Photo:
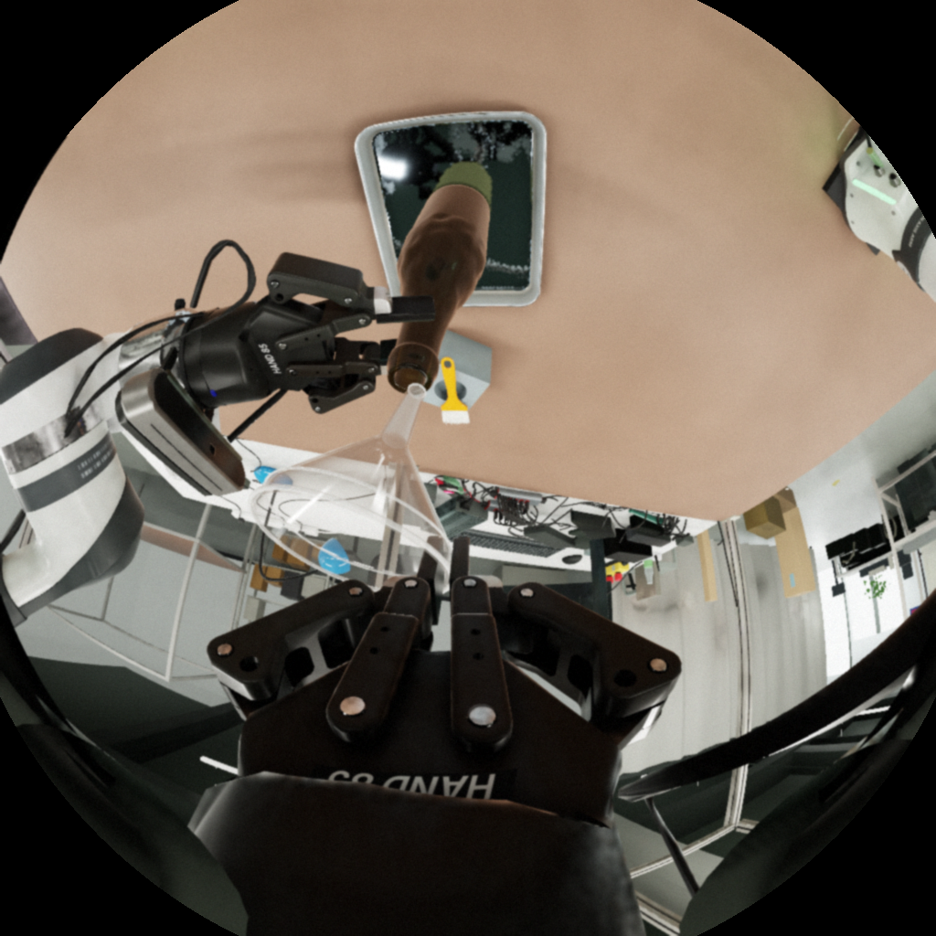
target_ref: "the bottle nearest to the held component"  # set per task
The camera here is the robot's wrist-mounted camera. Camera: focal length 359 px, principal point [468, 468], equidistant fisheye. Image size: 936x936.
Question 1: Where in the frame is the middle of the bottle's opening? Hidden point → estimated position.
[409, 380]

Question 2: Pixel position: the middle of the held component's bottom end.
[417, 390]

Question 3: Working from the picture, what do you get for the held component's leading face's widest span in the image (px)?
20 px

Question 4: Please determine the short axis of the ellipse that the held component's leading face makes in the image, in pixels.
14 px

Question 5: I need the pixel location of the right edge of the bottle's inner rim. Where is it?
[425, 383]

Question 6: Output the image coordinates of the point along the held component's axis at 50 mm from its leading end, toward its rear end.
[389, 450]

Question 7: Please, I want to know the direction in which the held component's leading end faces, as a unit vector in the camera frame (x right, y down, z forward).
[0.21, -0.77, 0.60]

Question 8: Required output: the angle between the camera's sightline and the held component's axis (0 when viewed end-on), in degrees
44 degrees

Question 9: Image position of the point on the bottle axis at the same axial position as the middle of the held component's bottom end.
[408, 385]

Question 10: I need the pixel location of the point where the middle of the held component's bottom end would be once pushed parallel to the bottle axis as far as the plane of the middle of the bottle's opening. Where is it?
[418, 385]

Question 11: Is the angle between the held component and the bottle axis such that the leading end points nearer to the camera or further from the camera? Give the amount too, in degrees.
Further, 6 degrees

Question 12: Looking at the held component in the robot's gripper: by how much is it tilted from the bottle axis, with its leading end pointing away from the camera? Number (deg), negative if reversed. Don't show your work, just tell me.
6

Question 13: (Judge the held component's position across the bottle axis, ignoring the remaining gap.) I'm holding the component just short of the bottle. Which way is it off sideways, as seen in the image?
Right.

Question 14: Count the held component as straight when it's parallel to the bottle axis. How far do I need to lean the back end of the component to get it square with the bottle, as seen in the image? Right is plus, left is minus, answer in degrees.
10°

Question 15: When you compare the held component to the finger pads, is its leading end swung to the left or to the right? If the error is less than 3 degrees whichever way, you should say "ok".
Right

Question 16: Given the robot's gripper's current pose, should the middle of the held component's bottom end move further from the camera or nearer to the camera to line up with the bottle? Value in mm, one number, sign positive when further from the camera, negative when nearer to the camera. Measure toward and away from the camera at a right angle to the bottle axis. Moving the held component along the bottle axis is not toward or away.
-3.0
